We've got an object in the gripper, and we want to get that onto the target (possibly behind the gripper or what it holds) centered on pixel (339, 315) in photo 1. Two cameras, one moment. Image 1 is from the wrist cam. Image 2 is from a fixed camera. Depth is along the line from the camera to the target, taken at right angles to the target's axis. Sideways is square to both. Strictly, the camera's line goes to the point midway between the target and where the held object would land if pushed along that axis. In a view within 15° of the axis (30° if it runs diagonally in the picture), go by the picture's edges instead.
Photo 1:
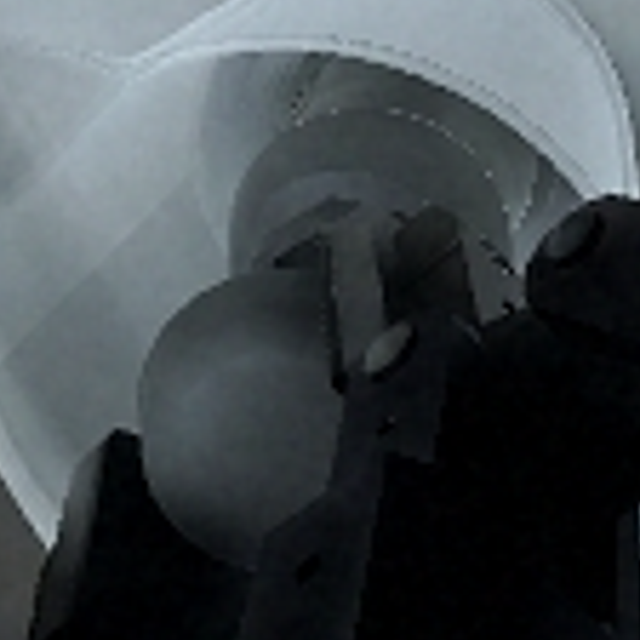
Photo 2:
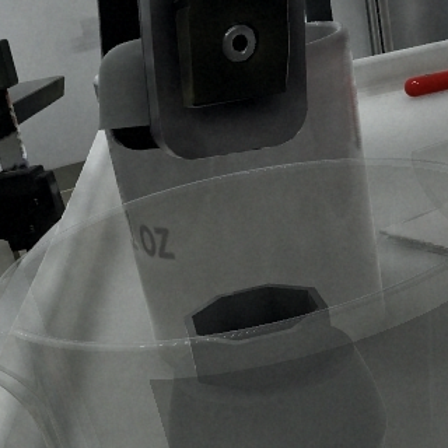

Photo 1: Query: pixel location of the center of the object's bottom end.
[286, 405]
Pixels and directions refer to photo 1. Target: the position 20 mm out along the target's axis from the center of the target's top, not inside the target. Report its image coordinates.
[305, 387]
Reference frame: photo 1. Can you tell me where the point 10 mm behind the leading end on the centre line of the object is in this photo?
[285, 451]
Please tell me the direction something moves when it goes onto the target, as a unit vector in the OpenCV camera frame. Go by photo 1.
[0.14, -0.31, 0.94]
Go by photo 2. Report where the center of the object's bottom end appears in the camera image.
[194, 120]
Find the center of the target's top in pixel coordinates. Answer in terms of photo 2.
[254, 311]
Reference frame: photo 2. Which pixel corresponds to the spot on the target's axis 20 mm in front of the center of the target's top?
[232, 198]
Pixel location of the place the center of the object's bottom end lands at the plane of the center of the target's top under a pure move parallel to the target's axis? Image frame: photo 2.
[233, 309]
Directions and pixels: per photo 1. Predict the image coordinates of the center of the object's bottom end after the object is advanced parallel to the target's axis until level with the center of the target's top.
[344, 282]
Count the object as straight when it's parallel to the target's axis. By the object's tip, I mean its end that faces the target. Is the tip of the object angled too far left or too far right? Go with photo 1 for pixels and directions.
Too far left
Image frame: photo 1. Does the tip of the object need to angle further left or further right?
Further right
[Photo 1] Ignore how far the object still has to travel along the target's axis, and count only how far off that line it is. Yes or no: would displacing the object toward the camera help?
No
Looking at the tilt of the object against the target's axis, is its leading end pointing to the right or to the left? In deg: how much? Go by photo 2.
left, 6°
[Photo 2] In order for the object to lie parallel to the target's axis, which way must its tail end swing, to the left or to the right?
left
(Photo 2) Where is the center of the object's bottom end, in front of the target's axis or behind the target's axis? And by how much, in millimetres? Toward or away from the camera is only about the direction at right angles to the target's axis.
behind, 3 mm
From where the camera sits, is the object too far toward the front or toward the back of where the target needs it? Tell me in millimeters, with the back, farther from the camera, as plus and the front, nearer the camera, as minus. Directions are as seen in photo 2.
+3 mm
